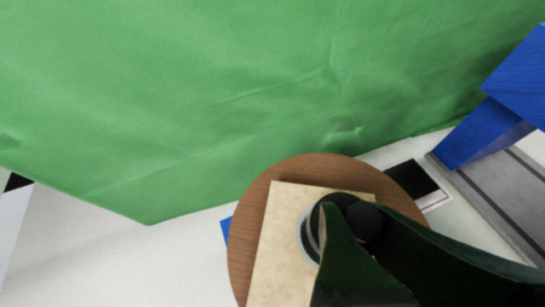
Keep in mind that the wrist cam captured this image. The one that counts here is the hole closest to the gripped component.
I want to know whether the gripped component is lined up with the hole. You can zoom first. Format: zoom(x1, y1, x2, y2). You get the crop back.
zoom(250, 167, 390, 307)
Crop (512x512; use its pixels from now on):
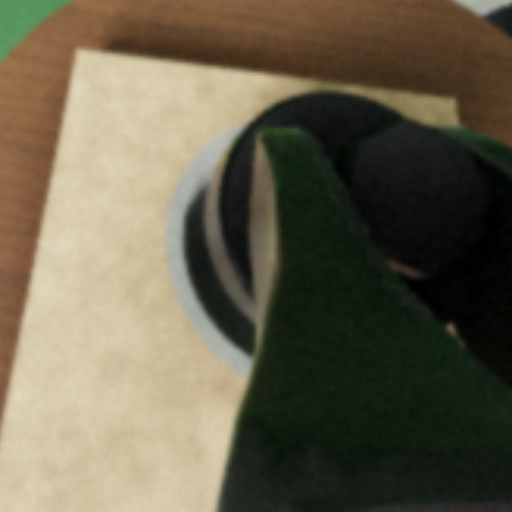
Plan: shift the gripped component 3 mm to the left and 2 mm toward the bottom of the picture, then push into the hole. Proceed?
Not yet. Swing the gripped component's rear end 6 degrees to the left and 7 degrees toward the top of the picture, pivoting on its lower end. Then make that move, and guide it straight in.
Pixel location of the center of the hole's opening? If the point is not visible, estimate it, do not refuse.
(299, 245)
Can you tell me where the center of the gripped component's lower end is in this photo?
(318, 226)
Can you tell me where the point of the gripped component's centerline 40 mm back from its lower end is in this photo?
(408, 194)
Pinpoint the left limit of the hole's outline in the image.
(183, 247)
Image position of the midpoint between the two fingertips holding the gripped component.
(363, 166)
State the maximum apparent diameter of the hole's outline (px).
257 px
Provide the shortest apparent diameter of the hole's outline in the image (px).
223 px
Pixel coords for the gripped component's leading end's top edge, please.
(303, 111)
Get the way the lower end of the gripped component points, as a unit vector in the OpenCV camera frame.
[-0.02, 0.44, 0.90]
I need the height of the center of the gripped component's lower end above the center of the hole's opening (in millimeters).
7 mm
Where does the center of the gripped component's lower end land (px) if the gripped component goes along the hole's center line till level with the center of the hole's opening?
(311, 234)
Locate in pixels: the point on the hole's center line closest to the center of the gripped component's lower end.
(305, 237)
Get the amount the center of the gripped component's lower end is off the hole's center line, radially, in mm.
3 mm
